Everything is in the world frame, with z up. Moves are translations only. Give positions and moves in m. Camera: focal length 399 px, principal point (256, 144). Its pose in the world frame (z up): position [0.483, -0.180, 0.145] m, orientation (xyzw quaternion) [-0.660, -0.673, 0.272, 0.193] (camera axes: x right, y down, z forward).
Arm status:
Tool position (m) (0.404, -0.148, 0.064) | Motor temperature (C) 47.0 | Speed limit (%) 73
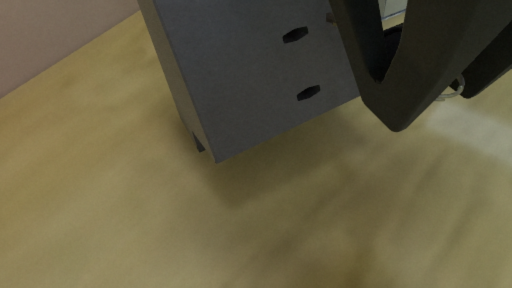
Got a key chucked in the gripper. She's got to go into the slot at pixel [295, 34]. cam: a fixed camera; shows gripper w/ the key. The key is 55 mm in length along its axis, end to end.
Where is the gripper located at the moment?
(0.404, -0.148, 0.064)
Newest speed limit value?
73%
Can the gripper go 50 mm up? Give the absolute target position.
(0.404, -0.148, 0.114)
